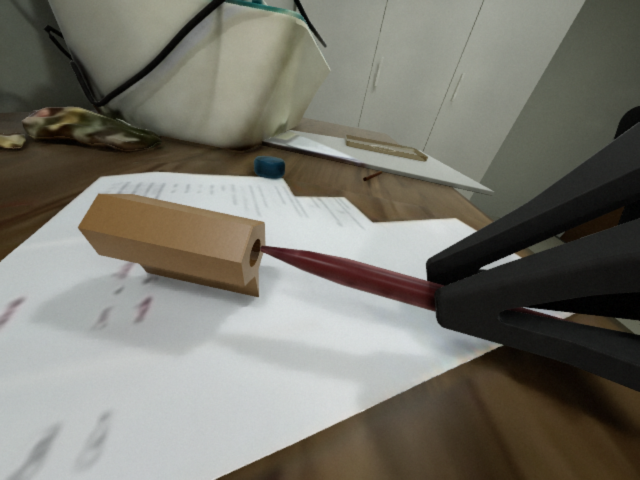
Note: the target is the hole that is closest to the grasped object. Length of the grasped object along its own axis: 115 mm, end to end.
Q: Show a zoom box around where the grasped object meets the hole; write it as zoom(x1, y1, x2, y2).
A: zoom(210, 160, 340, 290)
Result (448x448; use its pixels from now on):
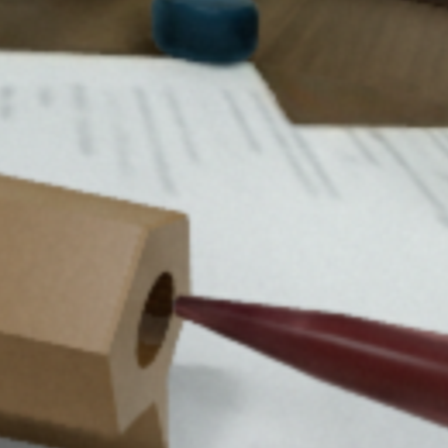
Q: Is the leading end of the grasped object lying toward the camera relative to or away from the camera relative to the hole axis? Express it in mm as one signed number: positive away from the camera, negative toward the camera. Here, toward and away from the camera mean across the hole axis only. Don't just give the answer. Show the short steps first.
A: Leading end at [171, 302], hole at [156, 319]
Gap along the axis ≈ 2.5 mm
Pushed straight in, it lands at [147, 297]
Its miss has a component of 13.9 px toward the camera
Scale that way ≈ 3.05 px/mm
Offset = 13.9 / 3.05 = 4.6 mm
Answer: -4.6
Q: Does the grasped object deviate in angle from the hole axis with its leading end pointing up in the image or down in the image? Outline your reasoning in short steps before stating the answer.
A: Leading end at [171, 302]
20 mm back along its center line: [367, 357]
If it were straight, that would be at [370, 345]
The difference has a component of 12.7 px down in the image
At about 10.28 px/mm, that's 12.7 / 10.28 = 1.2 mm
Its rear end leans asin(1.2 / 20) = 3° that way, so its leading end points up in the image
Answer: Up
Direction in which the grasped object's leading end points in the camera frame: [-0.96, -0.27, 0.01]
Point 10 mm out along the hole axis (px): [249, 339]
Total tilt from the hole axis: 4 degrees
